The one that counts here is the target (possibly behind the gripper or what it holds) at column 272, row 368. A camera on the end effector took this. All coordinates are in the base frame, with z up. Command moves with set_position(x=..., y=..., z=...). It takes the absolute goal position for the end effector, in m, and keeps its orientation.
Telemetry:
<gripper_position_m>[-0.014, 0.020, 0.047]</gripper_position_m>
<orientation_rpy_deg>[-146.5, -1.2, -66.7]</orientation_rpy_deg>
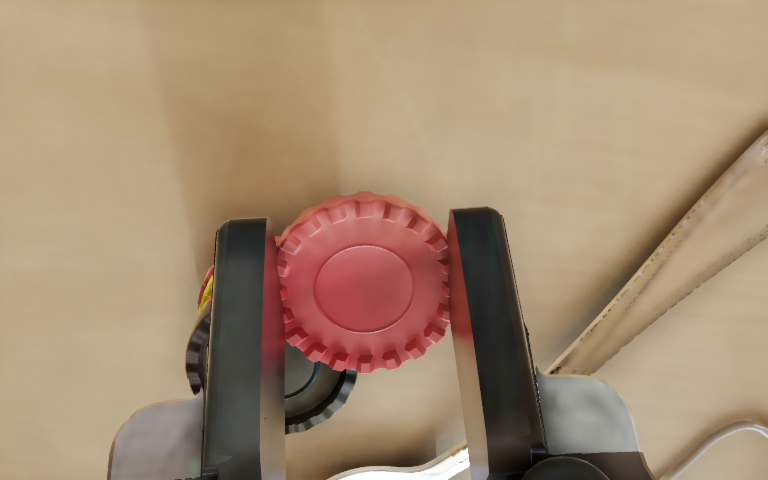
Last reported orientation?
[-146.5, -1.2, -66.7]
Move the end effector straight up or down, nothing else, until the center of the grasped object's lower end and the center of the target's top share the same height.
set_position(x=-0.014, y=0.020, z=0.044)
